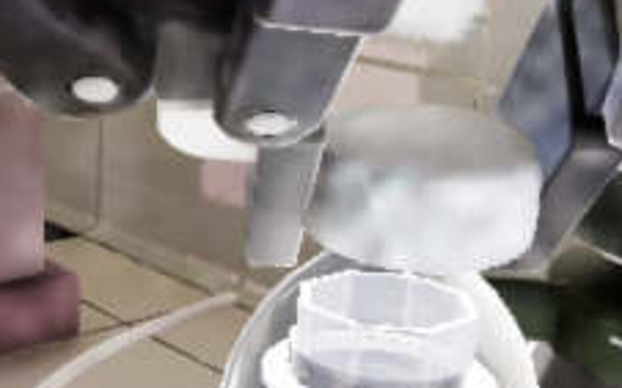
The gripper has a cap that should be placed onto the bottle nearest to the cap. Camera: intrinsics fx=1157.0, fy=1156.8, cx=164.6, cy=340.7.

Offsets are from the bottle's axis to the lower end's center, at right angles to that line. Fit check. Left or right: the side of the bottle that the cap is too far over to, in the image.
Right
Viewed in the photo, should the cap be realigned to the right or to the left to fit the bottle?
Left
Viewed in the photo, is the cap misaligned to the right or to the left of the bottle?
Right
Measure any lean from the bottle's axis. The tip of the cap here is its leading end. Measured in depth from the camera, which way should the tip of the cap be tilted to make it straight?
Toward the camera
